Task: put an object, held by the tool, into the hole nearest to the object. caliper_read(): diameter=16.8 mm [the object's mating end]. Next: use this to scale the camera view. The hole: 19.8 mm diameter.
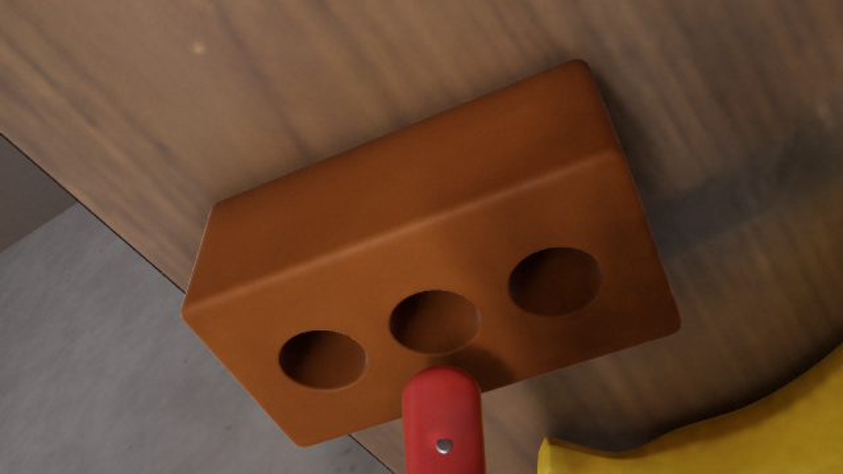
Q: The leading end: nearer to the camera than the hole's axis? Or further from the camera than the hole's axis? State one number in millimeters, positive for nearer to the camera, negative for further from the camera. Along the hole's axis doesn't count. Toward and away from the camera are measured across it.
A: -4.6
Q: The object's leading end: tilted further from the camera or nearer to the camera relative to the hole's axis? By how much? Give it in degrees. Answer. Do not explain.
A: 19 degrees nearer
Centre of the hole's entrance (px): (435, 323)
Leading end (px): (439, 371)
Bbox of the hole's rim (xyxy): [390, 290, 480, 354]
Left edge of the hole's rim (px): (389, 327)
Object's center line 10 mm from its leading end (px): (442, 416)
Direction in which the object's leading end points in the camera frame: [-0.04, -0.85, 0.53]
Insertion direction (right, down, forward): [-0.04, -0.63, 0.78]
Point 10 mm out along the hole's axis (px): (437, 357)
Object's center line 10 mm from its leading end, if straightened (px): (442, 407)
